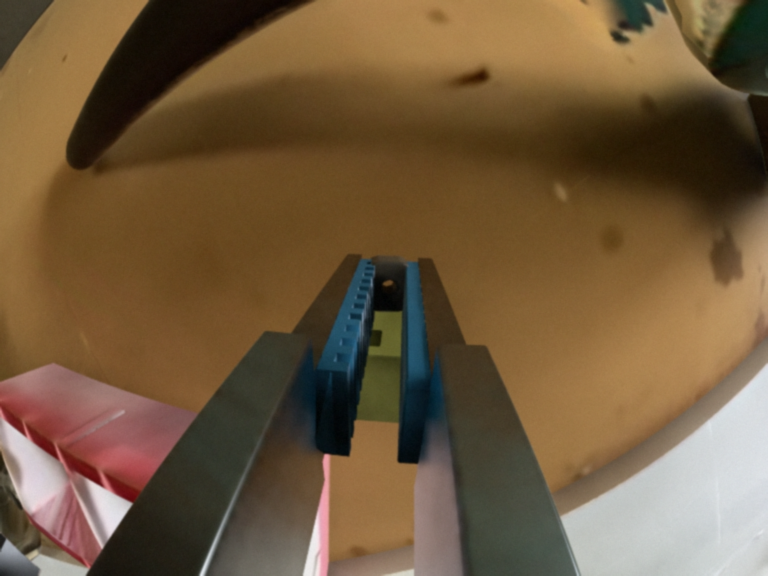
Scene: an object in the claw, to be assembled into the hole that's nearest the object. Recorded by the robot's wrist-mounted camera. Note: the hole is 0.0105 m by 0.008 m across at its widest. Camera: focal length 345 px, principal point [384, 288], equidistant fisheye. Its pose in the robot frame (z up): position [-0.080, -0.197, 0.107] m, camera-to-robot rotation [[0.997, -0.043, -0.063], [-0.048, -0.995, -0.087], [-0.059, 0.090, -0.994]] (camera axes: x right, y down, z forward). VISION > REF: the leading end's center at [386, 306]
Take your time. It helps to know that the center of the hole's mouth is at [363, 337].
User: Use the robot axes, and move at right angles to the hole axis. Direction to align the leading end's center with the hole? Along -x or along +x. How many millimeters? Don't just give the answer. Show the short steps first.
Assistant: Move right ≈ -6.2 mm, along [0.99, -0.07, -0.08]
Move to the far side ≈ 6.2 mm, along [-0.05, 0.39, -0.92]
x: -6.2 × 0.99 + 6.2 × -0.05 = -6.4 mm
So: -x, 6.4 mm
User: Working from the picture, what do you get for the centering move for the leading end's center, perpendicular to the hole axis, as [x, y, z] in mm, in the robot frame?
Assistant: [-6.5, 2.8, -5.1]
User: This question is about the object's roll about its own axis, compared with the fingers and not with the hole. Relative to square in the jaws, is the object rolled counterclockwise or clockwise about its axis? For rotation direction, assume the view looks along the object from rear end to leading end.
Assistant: counterclockwise
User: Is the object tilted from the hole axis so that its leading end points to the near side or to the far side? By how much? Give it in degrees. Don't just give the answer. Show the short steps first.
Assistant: Leading end at [386, 306]
10 mm back along its center line: [388, 268]
If it were straight, that would be at [388, 270]
The difference has a component of 2.7 px to the far side
At about 1.78 px/mm, that's 2.7 / 1.78 = 1.5 mm
Its rear end leans asin(1.5 / 10) = 9° that way, so its leading end points to the near side
So: near side, 9°
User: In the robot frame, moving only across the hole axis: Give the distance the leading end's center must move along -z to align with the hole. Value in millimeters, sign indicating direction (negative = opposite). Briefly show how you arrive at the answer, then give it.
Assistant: Move right ≈ -6.2 mm, along [0.99, -0.07, -0.08]
Move to the far side ≈ 6.2 mm, along [-0.05, 0.39, -0.92]
z: -6.2 × -0.08 + 6.2 × -0.92 = -5.2 mm
So: +5.2
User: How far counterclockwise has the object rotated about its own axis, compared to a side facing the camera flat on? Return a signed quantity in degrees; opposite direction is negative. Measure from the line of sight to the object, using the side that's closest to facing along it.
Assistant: +6
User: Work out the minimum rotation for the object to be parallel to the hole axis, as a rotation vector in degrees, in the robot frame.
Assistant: [9, -1, 0]
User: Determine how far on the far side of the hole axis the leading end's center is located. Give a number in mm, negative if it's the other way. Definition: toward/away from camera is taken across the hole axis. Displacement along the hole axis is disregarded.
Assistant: -6.2
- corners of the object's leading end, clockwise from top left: [368, 301], [402, 301], [406, 312], [369, 312]
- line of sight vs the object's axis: 68°
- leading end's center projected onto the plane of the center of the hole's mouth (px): [385, 350]
